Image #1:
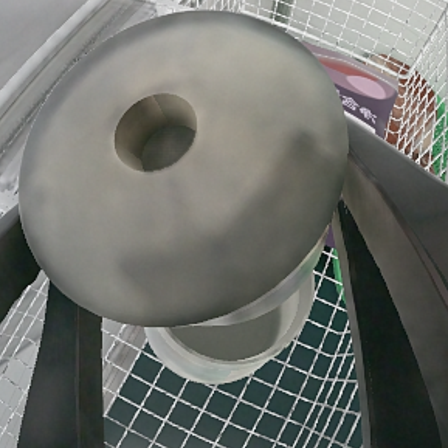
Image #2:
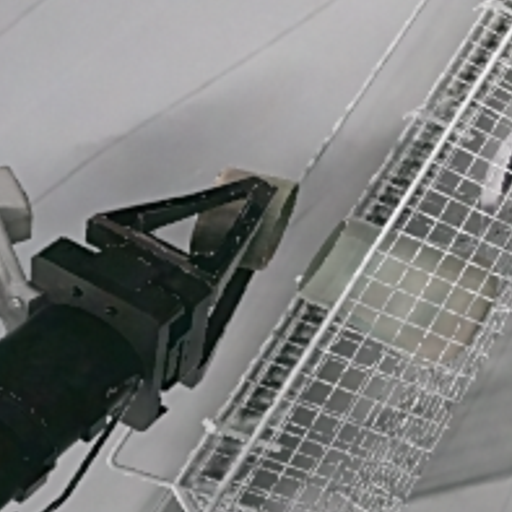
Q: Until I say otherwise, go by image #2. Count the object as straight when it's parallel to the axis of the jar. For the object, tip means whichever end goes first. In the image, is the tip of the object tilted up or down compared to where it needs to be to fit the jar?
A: up
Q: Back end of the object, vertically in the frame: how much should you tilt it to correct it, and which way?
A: 12.5°, up
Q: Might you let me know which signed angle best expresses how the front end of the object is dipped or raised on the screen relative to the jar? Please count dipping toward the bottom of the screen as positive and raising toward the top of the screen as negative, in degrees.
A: -12.5°
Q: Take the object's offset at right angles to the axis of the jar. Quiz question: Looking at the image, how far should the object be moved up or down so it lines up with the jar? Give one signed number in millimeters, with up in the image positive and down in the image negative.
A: -5 mm
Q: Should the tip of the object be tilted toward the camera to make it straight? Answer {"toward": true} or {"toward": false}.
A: {"toward": false}
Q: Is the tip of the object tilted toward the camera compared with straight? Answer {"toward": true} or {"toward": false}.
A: {"toward": true}
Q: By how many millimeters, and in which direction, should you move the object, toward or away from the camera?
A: 11 mm toward the camera
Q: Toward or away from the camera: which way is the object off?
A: Away from the camera
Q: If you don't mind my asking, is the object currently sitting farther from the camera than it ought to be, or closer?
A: farther
